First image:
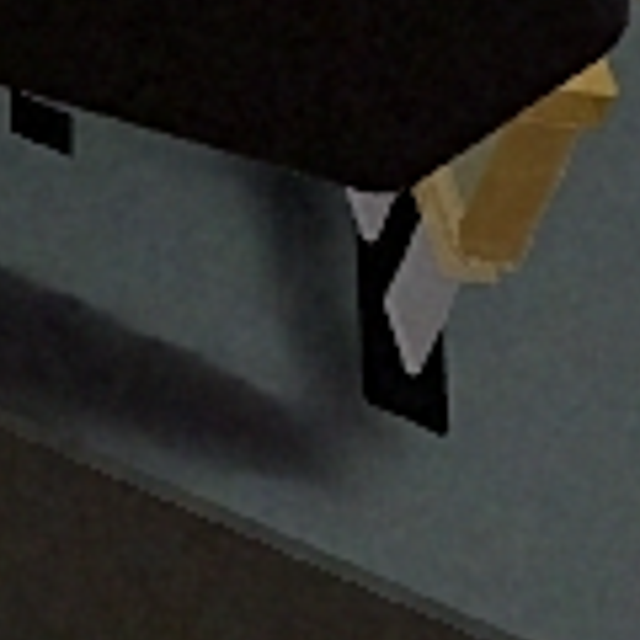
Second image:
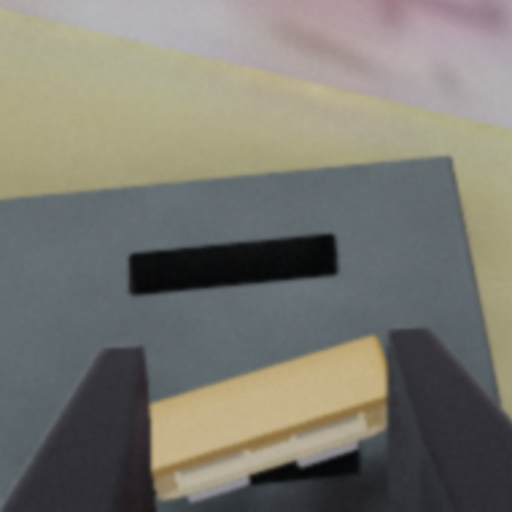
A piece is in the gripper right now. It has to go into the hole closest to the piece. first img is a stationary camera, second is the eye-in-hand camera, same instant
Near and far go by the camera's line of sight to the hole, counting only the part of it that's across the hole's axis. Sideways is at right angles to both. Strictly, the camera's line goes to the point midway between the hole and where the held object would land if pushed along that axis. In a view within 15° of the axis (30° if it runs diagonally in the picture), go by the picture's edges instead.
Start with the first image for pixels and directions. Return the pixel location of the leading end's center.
(379, 272)

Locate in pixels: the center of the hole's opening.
(400, 286)

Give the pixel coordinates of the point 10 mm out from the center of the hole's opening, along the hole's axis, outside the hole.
(517, 127)

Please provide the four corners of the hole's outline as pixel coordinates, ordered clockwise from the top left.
(352, 139), (435, 177), (449, 439), (363, 400)

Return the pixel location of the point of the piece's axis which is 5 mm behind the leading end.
(418, 185)

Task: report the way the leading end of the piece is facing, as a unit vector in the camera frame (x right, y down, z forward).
[-0.34, 0.73, 0.59]

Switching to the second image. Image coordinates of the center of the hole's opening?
(245, 459)

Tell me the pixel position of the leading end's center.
(273, 472)

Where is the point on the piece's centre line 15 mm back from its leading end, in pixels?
(264, 414)

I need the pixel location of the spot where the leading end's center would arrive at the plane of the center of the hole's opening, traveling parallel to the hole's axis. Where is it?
(274, 482)

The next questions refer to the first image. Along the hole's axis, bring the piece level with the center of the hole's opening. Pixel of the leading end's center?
(359, 298)

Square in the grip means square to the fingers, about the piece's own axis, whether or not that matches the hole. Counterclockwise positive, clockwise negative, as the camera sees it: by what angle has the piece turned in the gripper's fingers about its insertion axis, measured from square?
13°

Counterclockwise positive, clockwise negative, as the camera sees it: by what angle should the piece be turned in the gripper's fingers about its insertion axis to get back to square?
-13°

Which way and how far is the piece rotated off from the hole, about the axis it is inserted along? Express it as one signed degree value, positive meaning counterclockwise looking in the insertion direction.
+11°

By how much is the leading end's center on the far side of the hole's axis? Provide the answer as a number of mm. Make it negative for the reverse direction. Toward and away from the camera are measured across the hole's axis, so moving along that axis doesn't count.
-2.9

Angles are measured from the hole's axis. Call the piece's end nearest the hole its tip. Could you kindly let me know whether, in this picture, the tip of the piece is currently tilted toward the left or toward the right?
The tip is tilted toward the right.

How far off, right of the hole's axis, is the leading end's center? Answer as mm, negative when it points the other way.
-1.1

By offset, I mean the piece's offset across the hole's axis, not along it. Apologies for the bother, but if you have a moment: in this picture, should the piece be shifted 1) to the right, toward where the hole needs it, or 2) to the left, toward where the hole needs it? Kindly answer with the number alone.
1
